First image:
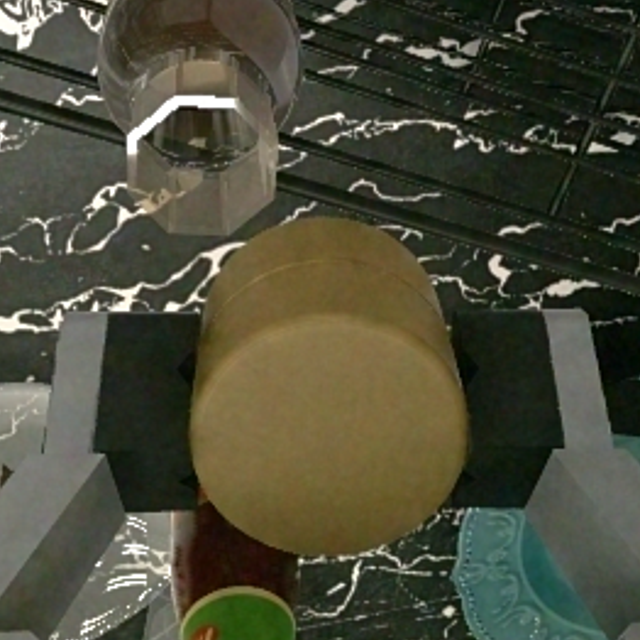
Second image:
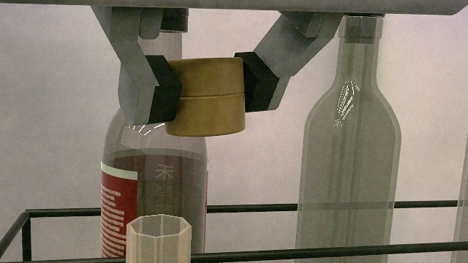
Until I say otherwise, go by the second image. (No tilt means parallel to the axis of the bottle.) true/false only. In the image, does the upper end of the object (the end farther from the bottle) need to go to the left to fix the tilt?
false
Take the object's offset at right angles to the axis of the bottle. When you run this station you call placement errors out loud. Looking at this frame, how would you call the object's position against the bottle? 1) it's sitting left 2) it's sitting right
2
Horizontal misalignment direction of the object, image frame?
right
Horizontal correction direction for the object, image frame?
left
